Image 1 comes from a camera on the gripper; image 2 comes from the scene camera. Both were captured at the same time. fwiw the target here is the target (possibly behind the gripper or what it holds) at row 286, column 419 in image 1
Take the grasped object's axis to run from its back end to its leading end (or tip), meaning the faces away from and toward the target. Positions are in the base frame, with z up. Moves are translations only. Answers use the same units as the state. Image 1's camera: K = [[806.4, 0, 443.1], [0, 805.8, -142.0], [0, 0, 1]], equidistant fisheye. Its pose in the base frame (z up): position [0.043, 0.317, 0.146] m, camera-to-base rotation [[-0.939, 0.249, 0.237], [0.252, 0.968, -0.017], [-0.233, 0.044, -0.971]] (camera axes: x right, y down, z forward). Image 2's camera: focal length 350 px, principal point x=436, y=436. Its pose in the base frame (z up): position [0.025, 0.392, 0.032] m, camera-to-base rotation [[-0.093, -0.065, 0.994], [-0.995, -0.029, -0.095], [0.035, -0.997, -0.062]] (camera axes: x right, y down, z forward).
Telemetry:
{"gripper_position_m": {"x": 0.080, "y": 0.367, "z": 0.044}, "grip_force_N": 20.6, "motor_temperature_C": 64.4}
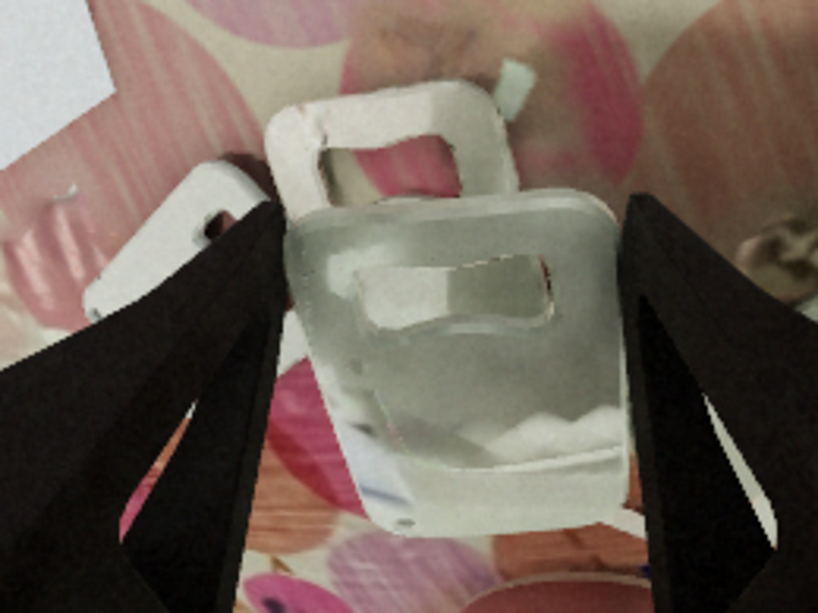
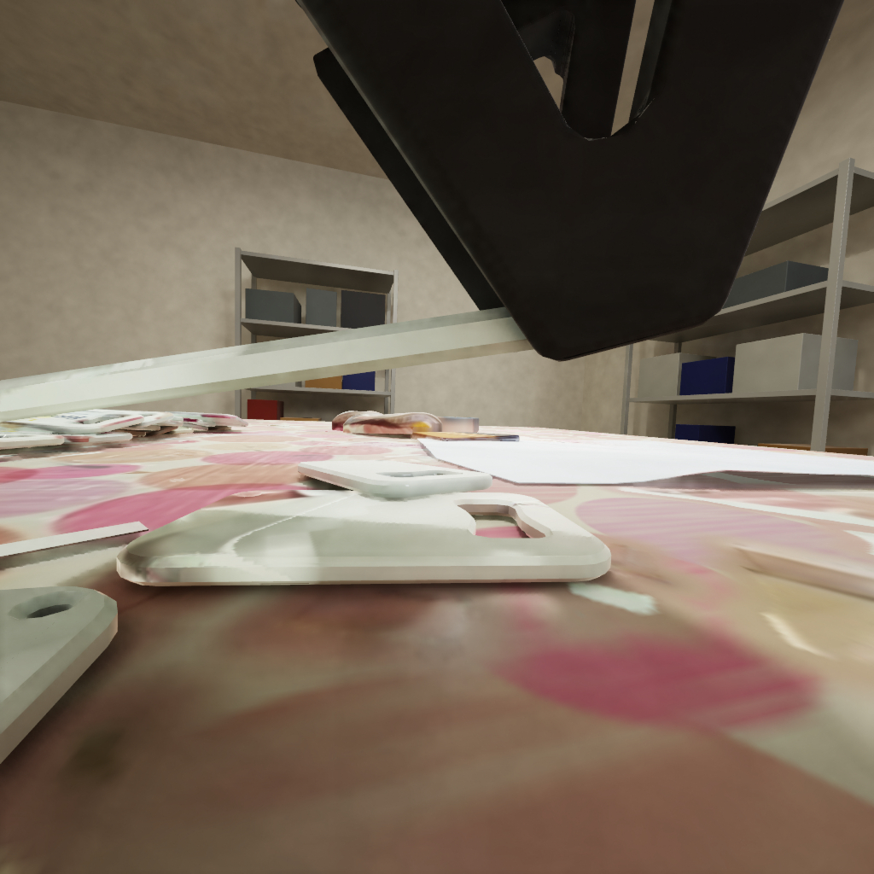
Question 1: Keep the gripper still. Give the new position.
{"x": 0.080, "y": 0.367, "z": 0.044}
